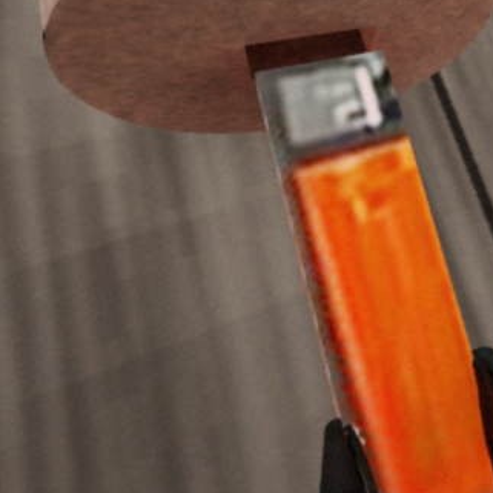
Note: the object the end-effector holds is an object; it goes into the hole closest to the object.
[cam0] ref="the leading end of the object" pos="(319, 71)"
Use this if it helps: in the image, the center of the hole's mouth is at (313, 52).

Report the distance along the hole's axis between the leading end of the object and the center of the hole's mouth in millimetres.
4.1 mm

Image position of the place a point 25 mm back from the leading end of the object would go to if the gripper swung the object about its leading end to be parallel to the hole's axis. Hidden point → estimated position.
(355, 199)

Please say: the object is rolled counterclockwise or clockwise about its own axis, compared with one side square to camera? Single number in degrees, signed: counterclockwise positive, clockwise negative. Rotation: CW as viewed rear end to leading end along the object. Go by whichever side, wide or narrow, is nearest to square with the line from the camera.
-9

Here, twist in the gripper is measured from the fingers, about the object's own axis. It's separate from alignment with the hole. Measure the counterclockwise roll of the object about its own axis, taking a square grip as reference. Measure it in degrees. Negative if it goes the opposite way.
-1

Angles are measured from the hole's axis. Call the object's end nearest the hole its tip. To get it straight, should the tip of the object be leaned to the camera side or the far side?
Lean it 9° to the far side.

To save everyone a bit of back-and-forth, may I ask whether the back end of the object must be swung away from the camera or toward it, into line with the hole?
Toward

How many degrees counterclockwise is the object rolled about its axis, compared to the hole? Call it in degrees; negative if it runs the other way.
-2
